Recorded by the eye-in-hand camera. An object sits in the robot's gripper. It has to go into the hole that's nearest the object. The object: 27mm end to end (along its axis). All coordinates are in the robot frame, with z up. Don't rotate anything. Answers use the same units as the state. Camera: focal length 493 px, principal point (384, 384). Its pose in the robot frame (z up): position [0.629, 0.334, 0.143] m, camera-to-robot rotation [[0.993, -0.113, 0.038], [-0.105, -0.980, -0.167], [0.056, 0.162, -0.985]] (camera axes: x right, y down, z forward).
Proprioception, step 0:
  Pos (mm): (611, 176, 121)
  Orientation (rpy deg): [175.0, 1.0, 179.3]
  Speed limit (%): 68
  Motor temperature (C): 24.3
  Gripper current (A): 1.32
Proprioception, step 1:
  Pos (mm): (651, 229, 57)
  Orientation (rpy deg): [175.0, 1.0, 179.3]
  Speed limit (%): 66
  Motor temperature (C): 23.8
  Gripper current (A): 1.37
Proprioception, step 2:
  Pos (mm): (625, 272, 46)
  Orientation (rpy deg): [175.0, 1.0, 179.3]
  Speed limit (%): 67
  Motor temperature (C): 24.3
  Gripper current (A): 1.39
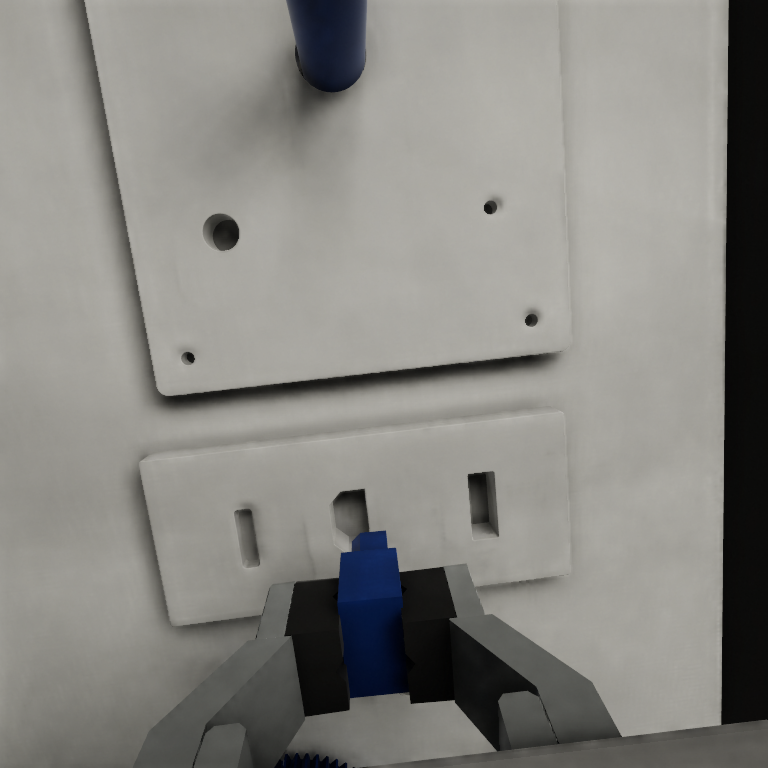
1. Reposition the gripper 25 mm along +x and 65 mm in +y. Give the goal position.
(650, 337, 46)
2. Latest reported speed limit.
67%
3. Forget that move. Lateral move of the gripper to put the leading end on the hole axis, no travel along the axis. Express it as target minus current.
(-5, 1, 0)
